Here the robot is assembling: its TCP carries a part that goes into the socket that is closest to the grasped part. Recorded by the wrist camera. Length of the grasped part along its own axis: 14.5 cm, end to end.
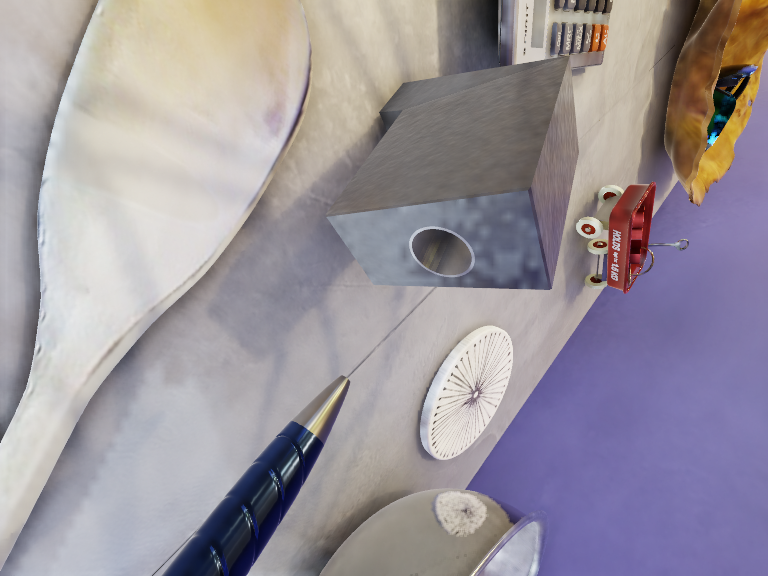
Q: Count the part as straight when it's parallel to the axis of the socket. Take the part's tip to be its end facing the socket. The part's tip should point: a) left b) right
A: a
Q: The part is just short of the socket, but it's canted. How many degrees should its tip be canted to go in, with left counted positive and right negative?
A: +8°
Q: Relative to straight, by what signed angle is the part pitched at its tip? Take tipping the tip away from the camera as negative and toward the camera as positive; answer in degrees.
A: -6°
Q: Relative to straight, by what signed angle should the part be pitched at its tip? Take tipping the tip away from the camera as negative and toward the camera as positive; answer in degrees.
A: +6°
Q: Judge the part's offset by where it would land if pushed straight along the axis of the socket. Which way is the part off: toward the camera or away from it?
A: Away from the camera, 9.3 mm.
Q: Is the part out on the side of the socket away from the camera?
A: Yes
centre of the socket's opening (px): (440, 253)
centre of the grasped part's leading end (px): (345, 379)
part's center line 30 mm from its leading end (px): (249, 514)
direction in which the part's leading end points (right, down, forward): [0.50, -0.64, 0.59]
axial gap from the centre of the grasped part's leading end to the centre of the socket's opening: 37.2 mm
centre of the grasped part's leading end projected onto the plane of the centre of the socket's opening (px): (405, 260)
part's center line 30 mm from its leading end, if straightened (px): (270, 526)
